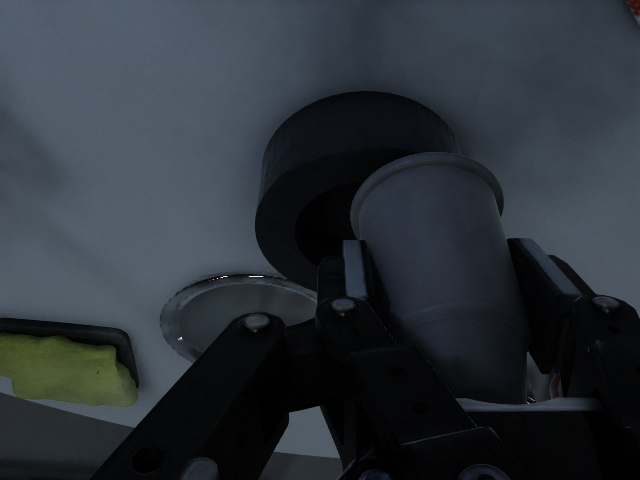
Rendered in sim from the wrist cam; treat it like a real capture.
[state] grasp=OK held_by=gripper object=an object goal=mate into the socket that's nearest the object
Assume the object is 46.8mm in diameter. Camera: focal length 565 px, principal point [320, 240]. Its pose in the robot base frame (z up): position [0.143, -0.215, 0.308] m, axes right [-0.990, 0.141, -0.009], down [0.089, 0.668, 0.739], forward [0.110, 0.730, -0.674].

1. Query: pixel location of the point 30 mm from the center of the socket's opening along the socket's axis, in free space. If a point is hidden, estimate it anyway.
[368, 302]

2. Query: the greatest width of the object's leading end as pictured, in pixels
152

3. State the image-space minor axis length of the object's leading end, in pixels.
106

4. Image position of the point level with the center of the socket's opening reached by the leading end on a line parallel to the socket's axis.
[420, 183]

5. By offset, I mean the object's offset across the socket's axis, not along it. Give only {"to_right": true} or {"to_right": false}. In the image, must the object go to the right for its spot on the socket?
{"to_right": false}

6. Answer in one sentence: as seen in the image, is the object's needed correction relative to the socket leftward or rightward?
Its needed correction is leftward.

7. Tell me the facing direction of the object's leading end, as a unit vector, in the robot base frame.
[0.01, 0.01, -1.00]

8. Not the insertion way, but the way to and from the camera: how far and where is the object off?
21.1 mm too close to the camera

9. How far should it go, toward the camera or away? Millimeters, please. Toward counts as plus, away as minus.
-21.1 mm

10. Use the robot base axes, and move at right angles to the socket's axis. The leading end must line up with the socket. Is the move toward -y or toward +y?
+y

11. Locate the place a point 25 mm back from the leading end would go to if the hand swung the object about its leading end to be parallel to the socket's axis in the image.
[435, 270]

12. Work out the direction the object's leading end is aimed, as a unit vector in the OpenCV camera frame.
[0.00, -0.73, 0.68]

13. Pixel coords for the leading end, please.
[424, 208]

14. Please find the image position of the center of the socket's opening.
[364, 234]

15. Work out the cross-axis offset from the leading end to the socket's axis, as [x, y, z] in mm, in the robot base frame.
[20.2, 21.7, 0.0]
